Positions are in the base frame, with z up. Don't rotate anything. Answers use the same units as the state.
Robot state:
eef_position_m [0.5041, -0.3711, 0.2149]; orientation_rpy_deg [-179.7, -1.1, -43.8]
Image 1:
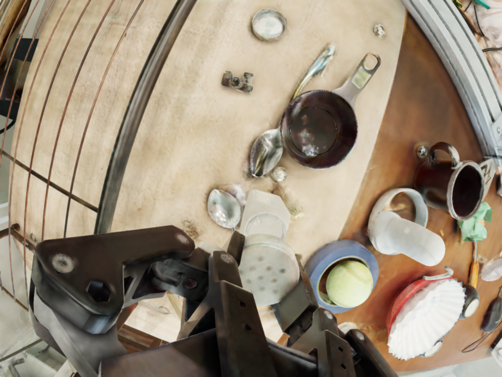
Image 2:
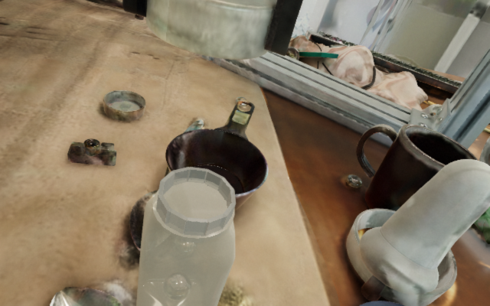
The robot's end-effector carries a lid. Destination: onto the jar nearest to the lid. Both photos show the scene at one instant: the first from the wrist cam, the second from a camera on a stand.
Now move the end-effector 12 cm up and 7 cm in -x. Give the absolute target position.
[0.4341, -0.3711, 0.3349]
